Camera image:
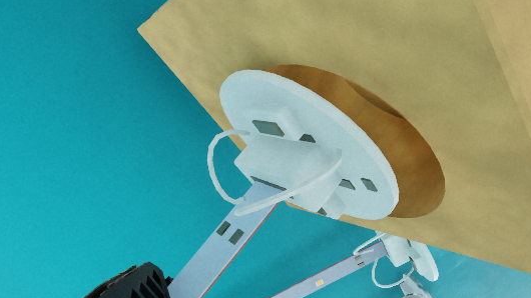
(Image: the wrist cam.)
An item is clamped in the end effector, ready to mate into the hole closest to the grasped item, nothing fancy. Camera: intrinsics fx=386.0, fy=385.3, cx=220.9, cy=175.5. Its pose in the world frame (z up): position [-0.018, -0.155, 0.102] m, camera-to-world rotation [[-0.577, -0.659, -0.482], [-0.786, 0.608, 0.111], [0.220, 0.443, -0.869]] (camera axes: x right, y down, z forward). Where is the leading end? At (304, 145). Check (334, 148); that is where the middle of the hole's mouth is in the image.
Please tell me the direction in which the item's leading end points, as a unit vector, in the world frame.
[0.03, -0.93, -0.35]
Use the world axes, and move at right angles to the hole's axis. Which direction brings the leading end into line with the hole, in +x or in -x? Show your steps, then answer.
Move right ≈ 5.3 mm, along [-0.78, -0.25, 0.57]
Move away from the camera ≈ -0.6 mm, along [-0.63, 0.31, -0.71]
x: 5.3 × -0.78 + -0.6 × -0.63 = -3.8 mm
So: -x
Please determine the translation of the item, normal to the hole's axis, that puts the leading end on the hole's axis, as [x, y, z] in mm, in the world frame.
[-3.8, -1.5, 3.4]
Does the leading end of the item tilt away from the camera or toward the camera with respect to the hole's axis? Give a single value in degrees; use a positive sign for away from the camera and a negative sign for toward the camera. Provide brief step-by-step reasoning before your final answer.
If it were straight, the item would be seen about 65° from end-on
It's seen about 68° from end-on
Its rear end leans 68 - 65 = 3° away from the camera, so its leading end points toward the camera
So: -3
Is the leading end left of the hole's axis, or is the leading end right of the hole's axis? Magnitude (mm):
5.3 mm left
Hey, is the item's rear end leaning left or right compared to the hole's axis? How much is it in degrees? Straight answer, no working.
0 degrees
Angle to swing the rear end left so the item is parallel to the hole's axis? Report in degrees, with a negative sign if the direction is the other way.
0
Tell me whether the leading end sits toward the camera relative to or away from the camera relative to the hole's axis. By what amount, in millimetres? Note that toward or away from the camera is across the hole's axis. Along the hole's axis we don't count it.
0.6 mm away
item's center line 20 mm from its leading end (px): (243, 219)
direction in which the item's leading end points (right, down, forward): [0.64, -0.75, 0.19]
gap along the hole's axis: 3.3 mm
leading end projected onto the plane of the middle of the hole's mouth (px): (313, 134)
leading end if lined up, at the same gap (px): (325, 160)
